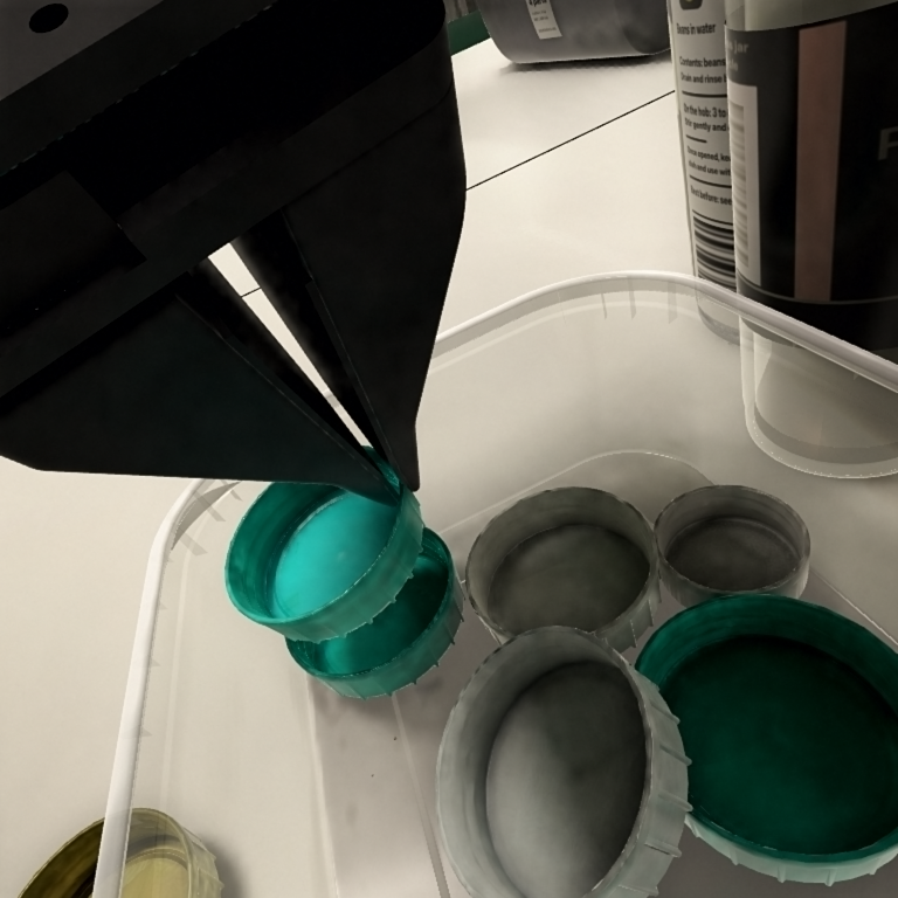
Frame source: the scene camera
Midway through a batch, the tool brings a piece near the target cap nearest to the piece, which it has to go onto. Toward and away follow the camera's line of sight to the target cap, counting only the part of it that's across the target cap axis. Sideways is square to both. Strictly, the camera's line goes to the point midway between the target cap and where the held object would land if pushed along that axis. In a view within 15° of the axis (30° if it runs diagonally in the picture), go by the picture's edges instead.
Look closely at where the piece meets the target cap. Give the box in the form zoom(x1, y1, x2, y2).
zoom(210, 410, 560, 760)
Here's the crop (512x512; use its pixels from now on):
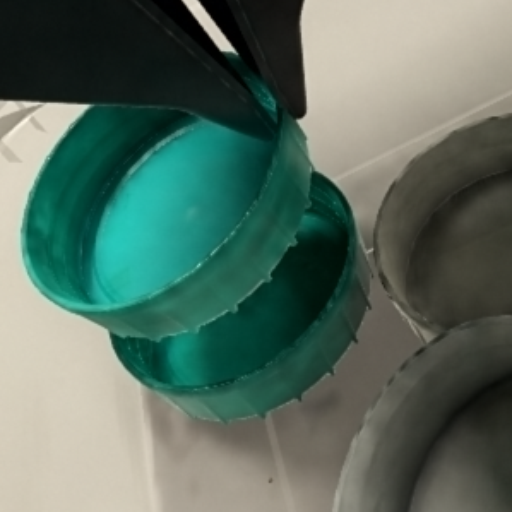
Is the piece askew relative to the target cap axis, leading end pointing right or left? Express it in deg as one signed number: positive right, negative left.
+8
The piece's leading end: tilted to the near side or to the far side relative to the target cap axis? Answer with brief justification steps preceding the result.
Leading end at (193, 211)
10 mm back along its center line: (155, 175)
If it were straight, that would be at (162, 165)
The difference has a component of 3.5 px to the near side
At about 4.37 px/mm, that's 3.5 / 4.37 = 0.8 mm
Its back end leans asin(0.8 / 10) = 5° that way, so its leading end points to the far side
Final answer: far side
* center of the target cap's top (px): (229, 264)
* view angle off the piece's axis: 46°
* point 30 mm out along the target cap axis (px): (137, 129)
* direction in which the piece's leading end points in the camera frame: [0.40, 0.62, 0.68]
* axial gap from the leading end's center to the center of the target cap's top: 12.6 mm
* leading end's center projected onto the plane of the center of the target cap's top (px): (229, 263)
